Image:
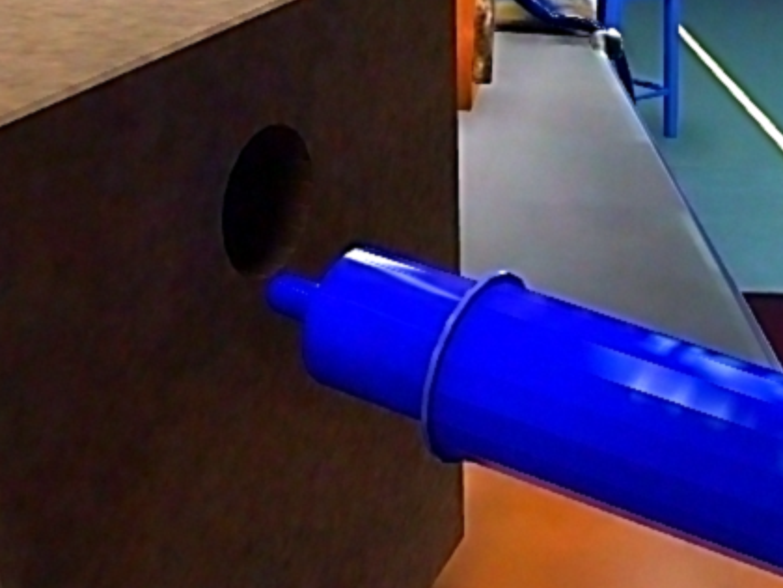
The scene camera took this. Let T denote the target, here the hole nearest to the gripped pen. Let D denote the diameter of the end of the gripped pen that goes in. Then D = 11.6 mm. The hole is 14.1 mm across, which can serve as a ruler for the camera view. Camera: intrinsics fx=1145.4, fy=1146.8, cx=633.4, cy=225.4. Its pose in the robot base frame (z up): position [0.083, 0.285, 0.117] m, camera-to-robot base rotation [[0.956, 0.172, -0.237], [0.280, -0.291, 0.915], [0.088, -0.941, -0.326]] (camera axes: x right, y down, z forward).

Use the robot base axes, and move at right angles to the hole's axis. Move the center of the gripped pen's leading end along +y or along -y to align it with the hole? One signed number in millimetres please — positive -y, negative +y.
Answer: -7.4
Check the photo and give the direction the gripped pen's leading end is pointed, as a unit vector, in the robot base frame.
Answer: [-0.99, 0.14, 0.05]
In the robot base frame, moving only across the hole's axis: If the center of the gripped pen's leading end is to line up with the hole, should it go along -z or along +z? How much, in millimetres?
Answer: 4.6 mm +z
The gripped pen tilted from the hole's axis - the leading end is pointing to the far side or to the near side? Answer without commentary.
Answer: far side
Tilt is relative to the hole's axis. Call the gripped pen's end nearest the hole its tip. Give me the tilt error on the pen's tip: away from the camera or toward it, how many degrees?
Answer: Away from the camera, 6°
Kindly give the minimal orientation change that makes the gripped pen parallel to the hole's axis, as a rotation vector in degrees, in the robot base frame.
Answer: [0, -3, 8]
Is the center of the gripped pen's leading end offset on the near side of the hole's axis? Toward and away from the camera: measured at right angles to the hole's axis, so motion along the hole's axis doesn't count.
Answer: yes
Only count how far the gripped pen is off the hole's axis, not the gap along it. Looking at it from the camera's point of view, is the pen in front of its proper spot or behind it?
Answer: front
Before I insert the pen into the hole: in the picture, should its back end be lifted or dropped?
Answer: Lifted
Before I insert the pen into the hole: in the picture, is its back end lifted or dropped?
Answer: Dropped
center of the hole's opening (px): [270, 202]
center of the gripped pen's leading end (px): [270, 288]
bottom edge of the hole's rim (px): [252, 280]
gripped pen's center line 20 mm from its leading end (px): [475, 359]
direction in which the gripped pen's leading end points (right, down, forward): [-0.90, -0.25, 0.34]
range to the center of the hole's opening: 10.7 cm
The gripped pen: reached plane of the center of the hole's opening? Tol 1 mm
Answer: no
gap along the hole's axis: 4.8 mm
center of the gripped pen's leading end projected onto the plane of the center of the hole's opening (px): [221, 278]
